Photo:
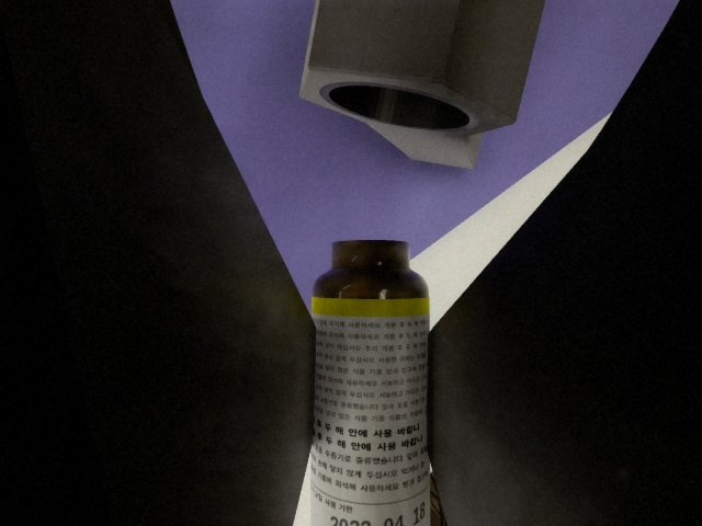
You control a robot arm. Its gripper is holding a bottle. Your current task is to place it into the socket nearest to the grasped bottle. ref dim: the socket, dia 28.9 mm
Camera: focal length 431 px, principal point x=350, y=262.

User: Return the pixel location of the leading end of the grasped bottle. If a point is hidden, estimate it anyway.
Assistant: x=370, y=243

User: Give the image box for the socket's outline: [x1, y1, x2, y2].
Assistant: [329, 85, 469, 128]

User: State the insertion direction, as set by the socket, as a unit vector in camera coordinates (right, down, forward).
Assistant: [0.20, -0.97, -0.13]

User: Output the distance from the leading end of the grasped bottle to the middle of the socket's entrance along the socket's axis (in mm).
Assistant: 27.7 mm

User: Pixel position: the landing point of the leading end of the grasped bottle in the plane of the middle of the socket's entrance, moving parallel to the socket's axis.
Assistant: x=399, y=106

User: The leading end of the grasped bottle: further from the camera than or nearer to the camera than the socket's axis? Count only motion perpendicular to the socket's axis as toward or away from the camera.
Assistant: Nearer

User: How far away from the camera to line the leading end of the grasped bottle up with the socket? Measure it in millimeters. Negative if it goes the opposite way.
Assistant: +3.2

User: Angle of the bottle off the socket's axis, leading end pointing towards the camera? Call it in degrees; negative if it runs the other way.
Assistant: -9

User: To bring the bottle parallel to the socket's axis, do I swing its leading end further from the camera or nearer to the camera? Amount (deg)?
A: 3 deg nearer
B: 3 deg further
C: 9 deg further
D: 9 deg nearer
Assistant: D

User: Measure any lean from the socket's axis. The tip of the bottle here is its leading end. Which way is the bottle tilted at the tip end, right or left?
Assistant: Left

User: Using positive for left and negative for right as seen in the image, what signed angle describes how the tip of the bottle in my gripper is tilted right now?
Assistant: 12°
